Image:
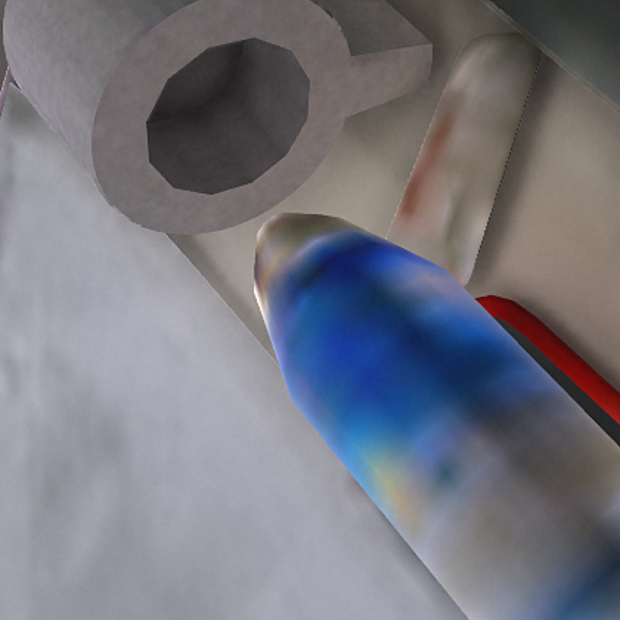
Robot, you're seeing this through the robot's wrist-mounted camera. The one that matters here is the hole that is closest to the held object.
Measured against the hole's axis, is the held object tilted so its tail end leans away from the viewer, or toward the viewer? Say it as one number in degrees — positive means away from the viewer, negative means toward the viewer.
0

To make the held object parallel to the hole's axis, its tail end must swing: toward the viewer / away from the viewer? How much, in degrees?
0°

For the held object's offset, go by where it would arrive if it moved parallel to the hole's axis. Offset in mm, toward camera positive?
4.2 mm

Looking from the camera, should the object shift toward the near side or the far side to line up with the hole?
Far side
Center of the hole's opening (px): [231, 120]
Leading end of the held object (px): [277, 231]
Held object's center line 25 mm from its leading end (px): [391, 359]
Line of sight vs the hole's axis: 45°
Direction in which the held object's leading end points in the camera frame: [-0.64, -0.65, 0.41]
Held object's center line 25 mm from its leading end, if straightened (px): [389, 360]
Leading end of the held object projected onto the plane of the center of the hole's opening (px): [186, 127]
